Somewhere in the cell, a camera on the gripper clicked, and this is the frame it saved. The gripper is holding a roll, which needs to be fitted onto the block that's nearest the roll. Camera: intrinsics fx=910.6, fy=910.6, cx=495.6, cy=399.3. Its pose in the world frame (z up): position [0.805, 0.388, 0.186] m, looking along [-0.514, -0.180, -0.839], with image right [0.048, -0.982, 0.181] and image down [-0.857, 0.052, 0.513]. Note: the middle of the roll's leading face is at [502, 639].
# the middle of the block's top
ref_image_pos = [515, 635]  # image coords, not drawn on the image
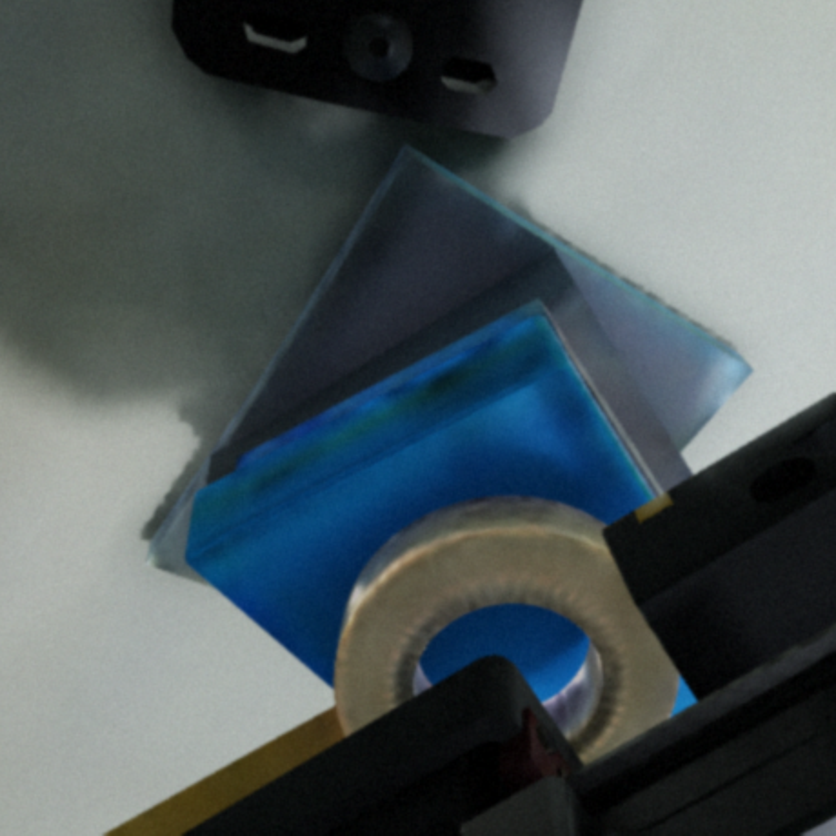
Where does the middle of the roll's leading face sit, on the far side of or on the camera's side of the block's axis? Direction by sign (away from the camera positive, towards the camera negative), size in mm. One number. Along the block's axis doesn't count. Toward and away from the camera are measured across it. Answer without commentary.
-9
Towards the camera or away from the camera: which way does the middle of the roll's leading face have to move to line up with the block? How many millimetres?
Away, 9 mm
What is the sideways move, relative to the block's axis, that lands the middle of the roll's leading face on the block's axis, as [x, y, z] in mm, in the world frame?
[-8.1, -4.4, 0.0]
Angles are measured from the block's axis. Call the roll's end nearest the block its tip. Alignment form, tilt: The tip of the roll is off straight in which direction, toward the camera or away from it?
The tip is off straight by 13° away from the camera.
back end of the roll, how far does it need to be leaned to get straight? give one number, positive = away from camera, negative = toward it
+13°
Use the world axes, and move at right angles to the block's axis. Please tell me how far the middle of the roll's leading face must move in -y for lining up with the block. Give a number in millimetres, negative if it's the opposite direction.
4
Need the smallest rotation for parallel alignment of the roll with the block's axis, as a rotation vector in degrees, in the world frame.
[7, -12, 0]
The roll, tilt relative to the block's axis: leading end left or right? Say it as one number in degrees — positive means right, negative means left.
4
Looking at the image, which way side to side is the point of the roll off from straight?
Right
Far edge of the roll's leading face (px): [534, 765]
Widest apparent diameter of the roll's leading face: 321 px
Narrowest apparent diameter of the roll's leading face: 274 px
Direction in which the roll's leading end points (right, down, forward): [-0.07, -0.33, 0.94]
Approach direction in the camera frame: [-0.18, -0.51, 0.84]
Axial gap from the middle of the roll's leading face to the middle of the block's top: 8 mm
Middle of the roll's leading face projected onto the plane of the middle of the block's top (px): [494, 605]
